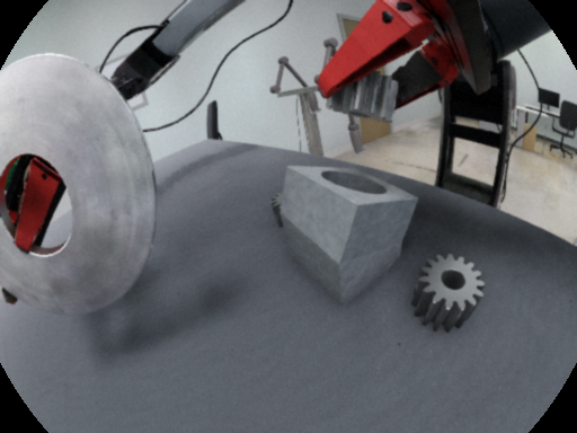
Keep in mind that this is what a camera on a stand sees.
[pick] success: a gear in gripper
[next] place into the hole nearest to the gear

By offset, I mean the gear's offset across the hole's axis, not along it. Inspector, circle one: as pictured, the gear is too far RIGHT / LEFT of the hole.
Left

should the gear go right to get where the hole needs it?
yes
